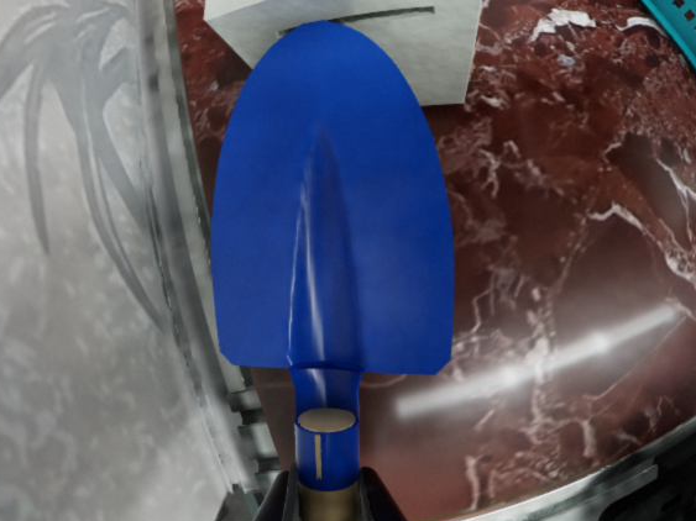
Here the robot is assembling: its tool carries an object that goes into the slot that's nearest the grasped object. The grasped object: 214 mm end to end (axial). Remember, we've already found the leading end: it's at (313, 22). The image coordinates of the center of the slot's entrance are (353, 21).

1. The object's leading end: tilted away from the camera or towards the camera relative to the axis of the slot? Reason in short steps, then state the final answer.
If it were straight, the object would be seen about 49° from end-on
It's seen about 53° from end-on
Its tail end leans 53 - 49 = 4° away from the camera, so its leading end points towards the camera
Answer: Towards

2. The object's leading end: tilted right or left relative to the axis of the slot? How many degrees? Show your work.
Leading end at (313, 22)
50 mm back along its center line: (320, 192)
If it were straight, that would be at (323, 188)
The difference has a component of 5.0 px left
At about 4.21 px/mm, that's 5.0 / 4.21 = 1.2 mm
Its tail end leans asin(1.2 / 50) = 1° that way, so its leading end points right
Answer: Right, 1°

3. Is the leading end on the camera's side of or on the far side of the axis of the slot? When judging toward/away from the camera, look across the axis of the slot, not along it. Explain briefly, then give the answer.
Leading end at (313, 22), slot at (353, 21)
Gap along the axis ≈ 1.6 mm
Pushed straight in, it lands at (312, 18)
Its miss has a component of 5.4 px towards the camera
Scale that way ≈ 2.15 px/mm
Offset = 5.4 / 2.15 = 2.5 mm
Answer: Camera's side

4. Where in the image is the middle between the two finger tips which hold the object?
(328, 488)

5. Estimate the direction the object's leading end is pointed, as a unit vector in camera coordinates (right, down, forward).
[-0.04, -0.99, -0.12]

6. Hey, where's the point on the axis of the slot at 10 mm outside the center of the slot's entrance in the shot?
(357, 47)
